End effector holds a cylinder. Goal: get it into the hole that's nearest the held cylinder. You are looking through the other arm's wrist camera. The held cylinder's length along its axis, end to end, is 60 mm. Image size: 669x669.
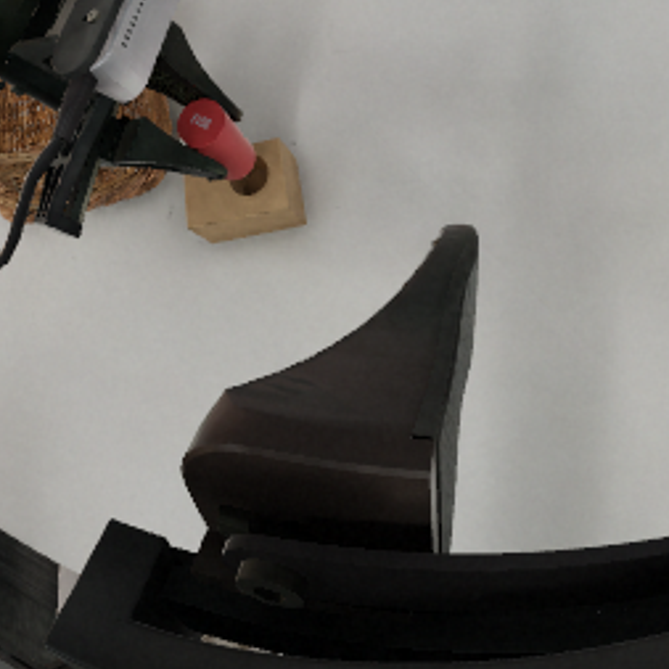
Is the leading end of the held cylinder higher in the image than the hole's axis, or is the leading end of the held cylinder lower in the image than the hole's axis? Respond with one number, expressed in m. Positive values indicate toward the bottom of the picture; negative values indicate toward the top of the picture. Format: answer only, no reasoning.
0.003

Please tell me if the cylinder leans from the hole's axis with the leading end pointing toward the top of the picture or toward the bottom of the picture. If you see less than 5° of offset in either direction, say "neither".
neither

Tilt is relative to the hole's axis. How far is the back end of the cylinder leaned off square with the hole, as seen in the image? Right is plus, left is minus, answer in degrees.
5°

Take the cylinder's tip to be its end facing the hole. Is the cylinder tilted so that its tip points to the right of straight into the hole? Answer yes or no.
no
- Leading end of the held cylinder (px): (234, 159)
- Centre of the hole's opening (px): (248, 174)
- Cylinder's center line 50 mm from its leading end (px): (206, 127)
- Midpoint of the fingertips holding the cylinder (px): (224, 144)
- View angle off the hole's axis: 30°
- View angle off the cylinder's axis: 28°

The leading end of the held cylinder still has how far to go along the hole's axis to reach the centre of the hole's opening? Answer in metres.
Hard to tell at this size: probably 0.010 to 0.053 m. A closer look would settle it.
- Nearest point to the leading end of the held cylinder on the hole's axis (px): (227, 154)
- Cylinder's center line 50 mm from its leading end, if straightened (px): (200, 125)
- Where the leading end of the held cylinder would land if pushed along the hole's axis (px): (254, 178)
